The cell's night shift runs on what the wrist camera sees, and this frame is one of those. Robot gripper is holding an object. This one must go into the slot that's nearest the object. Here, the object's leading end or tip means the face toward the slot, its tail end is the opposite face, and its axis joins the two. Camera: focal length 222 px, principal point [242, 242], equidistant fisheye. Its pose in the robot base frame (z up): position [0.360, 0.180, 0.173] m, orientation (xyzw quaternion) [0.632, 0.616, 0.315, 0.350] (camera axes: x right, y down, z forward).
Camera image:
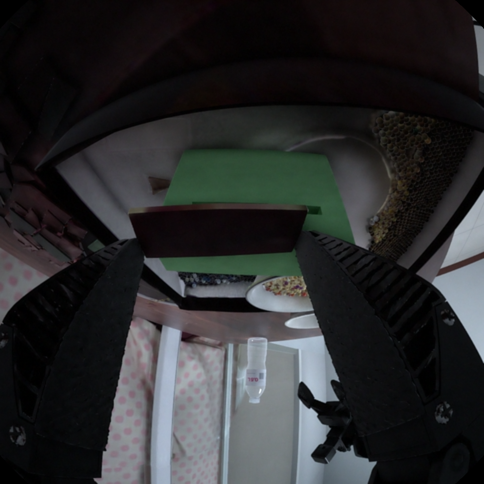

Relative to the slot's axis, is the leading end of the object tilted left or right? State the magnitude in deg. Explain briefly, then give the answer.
Leading end at [218, 254]
20 mm back along its center line: [217, 216]
If it were straight, that would be at [212, 221]
The difference has a component of 4.1 px right
At about 3.14 px/mm, that's 4.1 / 3.14 = 1.3 mm
Its tail end leans asin(1.3 / 20) = 4° that way, so its leading end points left
Answer: Left, 4 degrees
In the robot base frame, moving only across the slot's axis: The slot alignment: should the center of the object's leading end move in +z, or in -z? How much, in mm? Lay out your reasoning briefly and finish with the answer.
Move right ≈ 16.6 mm, along [0.04, 1.00, -0.06]
Move away from the camera ≈ 25.8 mm, along [0.00, -0.06, -1.00]
z: 16.6 × -0.06 + 25.8 × -1.0 = -26.8 mm
Answer: -z, 26.8 mm
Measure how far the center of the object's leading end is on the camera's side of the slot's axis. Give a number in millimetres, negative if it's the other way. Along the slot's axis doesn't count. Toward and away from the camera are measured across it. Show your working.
Leading end at [218, 254], slot at [256, 207]
Gap along the axis ≈ 1.7 mm
Pushed straight in, it lands at [218, 256]
Its miss has a component of 48.6 px toward the camera
Scale that way ≈ 1.88 px/mm
Offset = 48.6 / 1.88 = 25.9 mm
Answer: 25.9
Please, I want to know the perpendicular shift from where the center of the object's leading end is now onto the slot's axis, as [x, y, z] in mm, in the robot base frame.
[0.6, 15.0, -26.7]
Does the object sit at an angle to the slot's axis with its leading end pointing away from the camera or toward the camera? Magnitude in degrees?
Toward, 7 degrees
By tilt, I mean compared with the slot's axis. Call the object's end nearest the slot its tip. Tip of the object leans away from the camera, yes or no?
No
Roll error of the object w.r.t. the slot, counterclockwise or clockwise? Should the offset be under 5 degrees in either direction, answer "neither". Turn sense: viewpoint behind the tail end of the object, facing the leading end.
Counterclockwise
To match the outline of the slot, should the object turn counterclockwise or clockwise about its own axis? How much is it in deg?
Clockwise, 7 degrees
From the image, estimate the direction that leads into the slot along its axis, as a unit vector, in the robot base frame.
[1.00, -0.04, 0.00]
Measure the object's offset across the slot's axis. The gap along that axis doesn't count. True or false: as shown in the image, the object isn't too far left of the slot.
False
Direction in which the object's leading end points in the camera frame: [-0.06, 0.66, 0.75]
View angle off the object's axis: 38 degrees
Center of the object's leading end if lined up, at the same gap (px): [256, 204]
